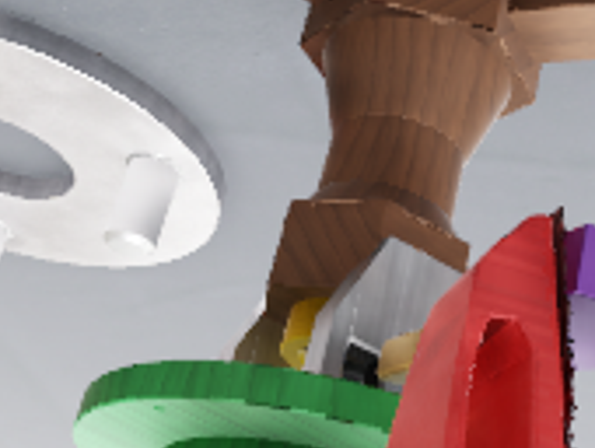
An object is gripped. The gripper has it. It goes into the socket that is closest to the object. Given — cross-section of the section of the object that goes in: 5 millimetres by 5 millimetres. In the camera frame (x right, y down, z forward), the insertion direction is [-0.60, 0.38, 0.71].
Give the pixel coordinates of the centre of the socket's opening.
(363, 370)

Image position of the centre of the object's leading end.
(390, 363)

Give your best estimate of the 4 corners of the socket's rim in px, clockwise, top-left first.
(351, 340), (385, 357), (376, 399), (341, 383)

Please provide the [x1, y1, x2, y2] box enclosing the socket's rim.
[341, 340, 385, 399]

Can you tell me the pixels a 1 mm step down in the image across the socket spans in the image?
7.8

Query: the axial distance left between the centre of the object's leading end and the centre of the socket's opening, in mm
5 mm

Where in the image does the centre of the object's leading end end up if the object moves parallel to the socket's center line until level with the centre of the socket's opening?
(366, 370)

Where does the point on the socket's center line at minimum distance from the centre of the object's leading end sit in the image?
(387, 363)

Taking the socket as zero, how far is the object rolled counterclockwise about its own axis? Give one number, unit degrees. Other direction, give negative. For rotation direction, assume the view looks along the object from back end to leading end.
4

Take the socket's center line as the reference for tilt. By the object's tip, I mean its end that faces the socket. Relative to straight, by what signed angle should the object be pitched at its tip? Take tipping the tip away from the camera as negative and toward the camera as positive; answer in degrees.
+19°

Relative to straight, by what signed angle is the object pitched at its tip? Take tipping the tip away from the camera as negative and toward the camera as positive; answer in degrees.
-19°
